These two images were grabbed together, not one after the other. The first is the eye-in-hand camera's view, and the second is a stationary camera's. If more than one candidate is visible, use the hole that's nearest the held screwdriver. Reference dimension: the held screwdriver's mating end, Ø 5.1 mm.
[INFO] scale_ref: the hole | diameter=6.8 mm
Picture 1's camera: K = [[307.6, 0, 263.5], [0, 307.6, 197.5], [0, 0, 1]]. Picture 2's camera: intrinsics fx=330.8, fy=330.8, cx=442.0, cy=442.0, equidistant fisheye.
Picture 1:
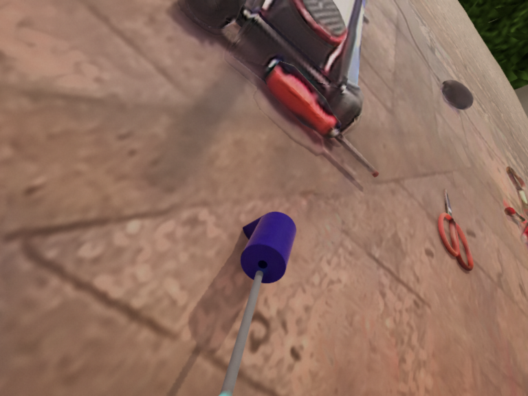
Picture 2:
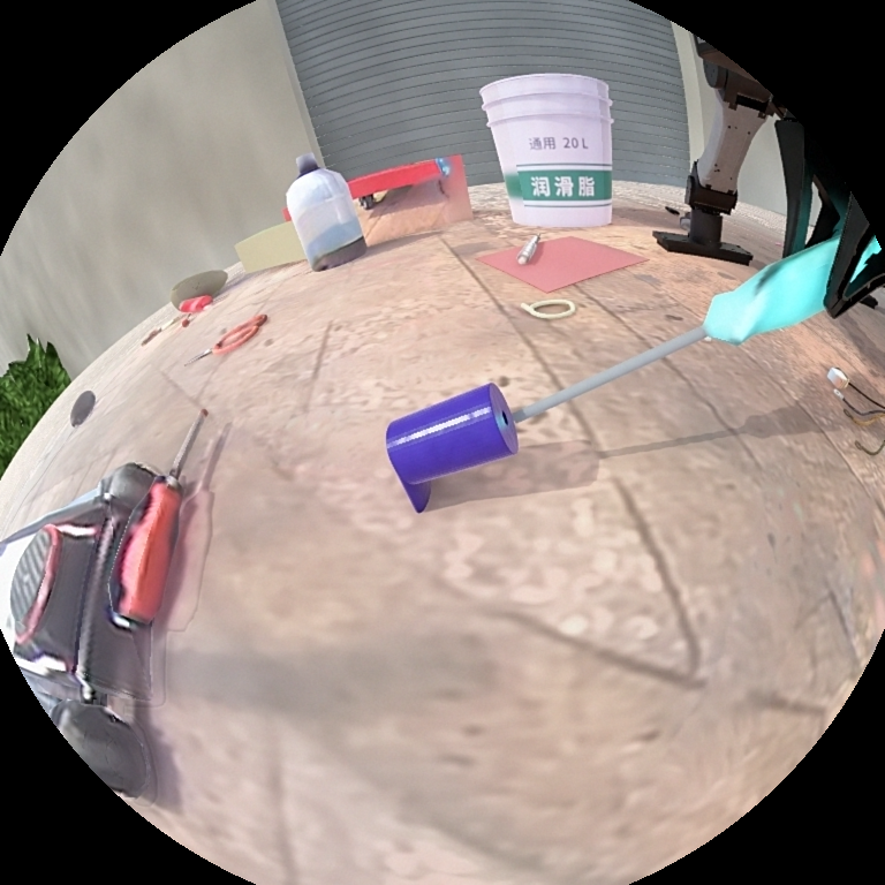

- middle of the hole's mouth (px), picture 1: [262, 264]

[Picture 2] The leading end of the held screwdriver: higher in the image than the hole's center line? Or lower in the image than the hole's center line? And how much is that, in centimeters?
lower, 0.2 cm

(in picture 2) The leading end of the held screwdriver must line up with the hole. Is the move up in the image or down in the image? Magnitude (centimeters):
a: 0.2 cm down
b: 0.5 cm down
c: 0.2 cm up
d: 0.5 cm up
c
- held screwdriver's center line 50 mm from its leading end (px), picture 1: [246, 322]
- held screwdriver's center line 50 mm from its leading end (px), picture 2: [616, 372]
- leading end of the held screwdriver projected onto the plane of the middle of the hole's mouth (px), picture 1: [260, 271]

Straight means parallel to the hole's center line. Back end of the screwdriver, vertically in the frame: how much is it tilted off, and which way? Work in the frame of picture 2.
5°, up
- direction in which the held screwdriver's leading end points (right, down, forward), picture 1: [0.14, -0.31, 0.94]
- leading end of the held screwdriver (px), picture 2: [514, 418]

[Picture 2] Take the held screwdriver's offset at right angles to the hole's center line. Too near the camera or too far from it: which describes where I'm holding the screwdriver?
Too far from it.

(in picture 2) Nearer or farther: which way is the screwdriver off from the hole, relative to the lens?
Farther
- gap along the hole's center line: 0.3 cm
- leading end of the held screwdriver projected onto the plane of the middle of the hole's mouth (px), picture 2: [508, 420]

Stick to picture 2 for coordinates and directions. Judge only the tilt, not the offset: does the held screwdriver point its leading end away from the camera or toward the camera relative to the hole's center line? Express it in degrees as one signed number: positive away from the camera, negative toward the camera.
5

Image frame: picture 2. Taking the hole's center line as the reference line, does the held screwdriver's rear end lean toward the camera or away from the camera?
toward
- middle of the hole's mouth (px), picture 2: [505, 418]
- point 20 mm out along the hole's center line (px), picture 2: [548, 403]
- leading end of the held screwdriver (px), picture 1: [259, 273]
